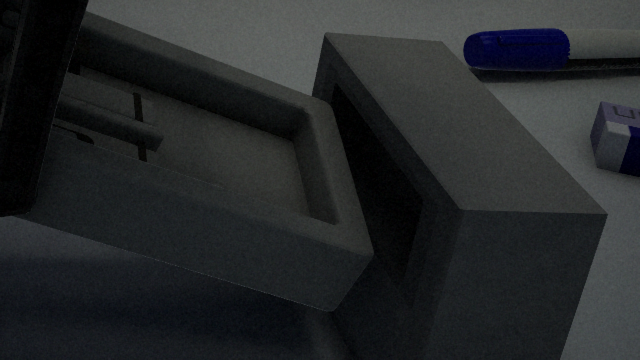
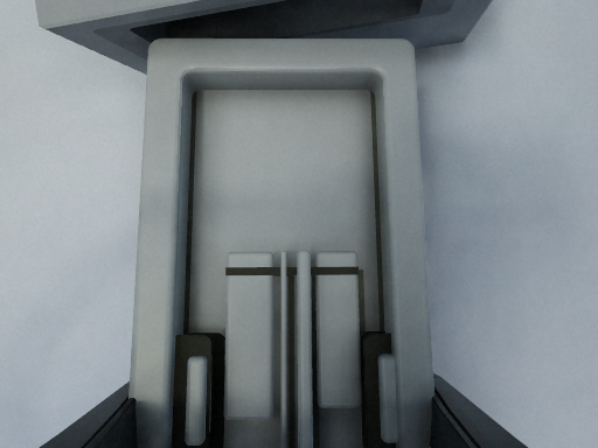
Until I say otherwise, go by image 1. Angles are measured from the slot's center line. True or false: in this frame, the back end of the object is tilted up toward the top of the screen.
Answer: True
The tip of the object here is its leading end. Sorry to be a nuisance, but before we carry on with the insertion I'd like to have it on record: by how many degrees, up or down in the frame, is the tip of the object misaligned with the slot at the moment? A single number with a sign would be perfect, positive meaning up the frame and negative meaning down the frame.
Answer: -16°
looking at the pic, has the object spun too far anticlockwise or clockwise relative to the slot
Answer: clockwise
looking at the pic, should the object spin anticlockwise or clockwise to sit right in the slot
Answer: anticlockwise
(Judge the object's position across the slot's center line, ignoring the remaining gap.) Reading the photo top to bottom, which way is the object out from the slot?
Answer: Toward the bottom
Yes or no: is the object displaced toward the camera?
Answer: No
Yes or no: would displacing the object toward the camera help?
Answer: Yes
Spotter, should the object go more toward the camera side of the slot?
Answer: Yes
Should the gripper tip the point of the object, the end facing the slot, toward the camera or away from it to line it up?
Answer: Toward the camera
